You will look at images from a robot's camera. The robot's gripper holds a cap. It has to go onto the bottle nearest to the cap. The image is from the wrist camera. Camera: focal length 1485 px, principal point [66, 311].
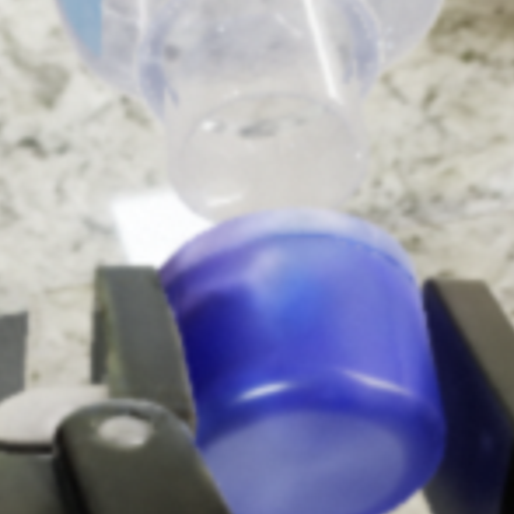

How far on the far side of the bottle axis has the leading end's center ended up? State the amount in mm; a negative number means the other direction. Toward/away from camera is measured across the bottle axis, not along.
-1.7

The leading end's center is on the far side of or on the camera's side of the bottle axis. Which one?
Camera's side

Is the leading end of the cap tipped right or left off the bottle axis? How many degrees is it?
Left, 1.4°

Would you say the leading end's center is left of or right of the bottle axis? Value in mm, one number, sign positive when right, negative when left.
-0.2

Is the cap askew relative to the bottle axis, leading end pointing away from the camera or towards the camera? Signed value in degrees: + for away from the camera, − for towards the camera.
-0.9

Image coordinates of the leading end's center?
[280, 300]

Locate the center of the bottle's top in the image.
[268, 162]

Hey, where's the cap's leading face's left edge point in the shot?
[147, 316]

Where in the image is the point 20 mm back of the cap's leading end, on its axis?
[300, 444]

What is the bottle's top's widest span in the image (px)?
203 px

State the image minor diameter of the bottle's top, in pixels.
146 px

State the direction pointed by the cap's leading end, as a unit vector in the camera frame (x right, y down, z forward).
[-0.01, -0.76, 0.65]

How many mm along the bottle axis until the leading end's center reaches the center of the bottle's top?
24.7 mm

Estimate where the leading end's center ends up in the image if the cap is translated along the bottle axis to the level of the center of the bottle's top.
[265, 152]
